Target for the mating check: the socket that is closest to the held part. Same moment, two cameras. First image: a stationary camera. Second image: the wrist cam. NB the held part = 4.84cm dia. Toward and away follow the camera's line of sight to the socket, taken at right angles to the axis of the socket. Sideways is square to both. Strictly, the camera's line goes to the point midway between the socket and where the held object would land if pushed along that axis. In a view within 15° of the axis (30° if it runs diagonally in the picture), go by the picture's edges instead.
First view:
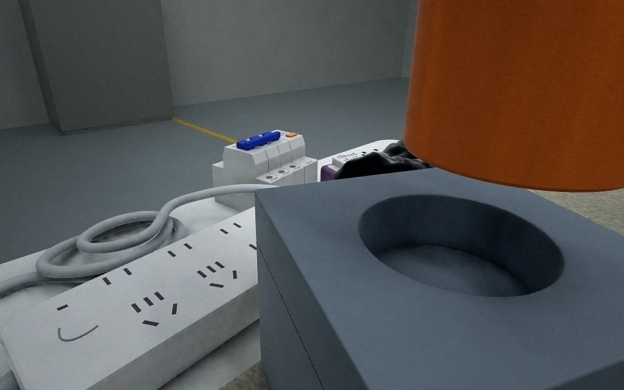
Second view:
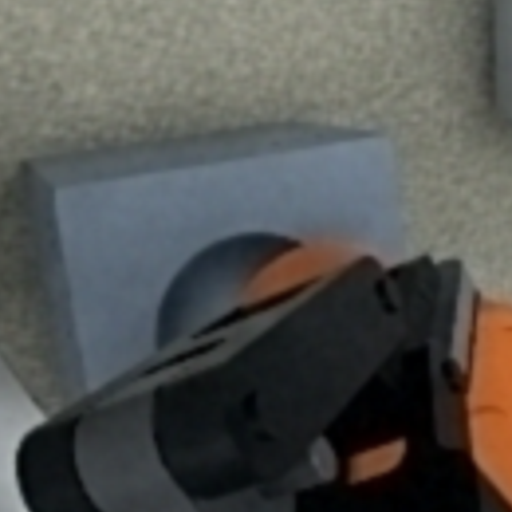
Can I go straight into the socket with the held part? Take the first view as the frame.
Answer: No. Move the held part 0.0085 m to the left and 0.0051 m away from the viewer. Then guide it straight in.

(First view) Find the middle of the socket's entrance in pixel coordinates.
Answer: (454, 233)

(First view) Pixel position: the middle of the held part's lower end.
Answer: (510, 151)

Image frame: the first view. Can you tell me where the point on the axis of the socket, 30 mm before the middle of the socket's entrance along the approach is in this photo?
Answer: (476, 127)

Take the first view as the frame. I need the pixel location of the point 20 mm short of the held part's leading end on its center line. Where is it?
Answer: (532, 58)

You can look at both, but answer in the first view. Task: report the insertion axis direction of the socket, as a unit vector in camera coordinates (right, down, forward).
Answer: [-0.02, 0.91, 0.42]

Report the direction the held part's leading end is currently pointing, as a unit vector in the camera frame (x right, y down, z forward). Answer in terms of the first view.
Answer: [-0.02, 0.92, 0.40]

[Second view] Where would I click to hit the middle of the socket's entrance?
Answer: (254, 332)

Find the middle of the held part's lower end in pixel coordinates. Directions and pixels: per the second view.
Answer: (325, 340)

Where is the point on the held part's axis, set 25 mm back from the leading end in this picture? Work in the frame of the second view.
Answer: (364, 366)

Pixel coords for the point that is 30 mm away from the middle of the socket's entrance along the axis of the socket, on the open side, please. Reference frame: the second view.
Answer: (293, 361)

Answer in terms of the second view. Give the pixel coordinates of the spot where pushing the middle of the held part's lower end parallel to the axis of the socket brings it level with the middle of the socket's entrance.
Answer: (288, 317)

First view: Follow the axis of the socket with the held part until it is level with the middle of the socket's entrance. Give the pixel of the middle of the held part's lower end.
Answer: (486, 250)

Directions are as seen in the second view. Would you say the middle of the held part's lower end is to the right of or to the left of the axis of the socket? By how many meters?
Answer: 0.0093 m right

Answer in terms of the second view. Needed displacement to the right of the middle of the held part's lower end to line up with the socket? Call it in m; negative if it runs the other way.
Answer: -0.0093
